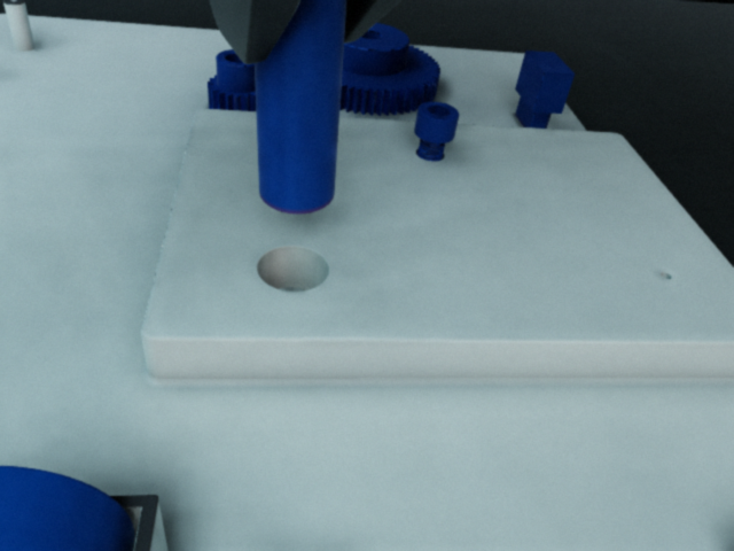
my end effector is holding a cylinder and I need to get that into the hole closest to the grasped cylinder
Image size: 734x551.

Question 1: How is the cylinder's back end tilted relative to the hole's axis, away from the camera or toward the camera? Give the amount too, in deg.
Toward, 3.2°
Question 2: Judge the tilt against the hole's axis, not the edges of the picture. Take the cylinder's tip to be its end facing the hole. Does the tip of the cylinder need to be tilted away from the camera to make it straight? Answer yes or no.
no
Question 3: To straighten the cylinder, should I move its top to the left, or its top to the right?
Top to the right
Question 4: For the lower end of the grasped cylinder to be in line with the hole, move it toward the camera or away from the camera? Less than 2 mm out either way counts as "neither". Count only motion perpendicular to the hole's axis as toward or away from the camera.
neither
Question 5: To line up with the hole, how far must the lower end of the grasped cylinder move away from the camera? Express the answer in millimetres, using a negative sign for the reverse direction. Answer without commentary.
0.4
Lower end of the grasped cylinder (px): (297, 192)
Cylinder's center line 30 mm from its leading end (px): (298, 59)
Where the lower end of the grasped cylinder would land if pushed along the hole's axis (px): (293, 268)
